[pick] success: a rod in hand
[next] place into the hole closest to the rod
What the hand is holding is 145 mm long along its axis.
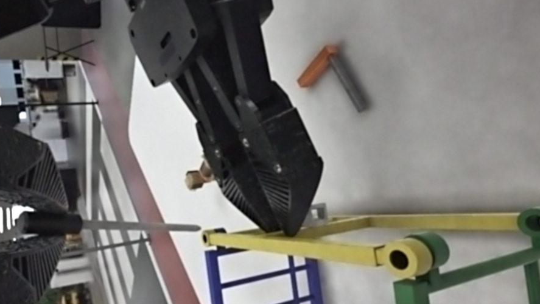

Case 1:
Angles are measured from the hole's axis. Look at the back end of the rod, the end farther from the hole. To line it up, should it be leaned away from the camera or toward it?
Away

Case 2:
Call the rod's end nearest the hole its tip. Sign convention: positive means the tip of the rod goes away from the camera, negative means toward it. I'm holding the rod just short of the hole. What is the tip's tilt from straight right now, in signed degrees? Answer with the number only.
25

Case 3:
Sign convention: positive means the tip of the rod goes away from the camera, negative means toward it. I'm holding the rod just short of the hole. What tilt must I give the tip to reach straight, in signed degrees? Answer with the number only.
-25

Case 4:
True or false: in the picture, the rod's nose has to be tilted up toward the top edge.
True

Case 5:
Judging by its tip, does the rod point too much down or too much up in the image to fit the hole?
down

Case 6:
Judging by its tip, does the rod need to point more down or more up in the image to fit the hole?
up

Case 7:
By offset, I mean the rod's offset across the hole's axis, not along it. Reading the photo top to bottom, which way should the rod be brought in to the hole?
Toward the bottom

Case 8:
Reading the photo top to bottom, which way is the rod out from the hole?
Toward the top
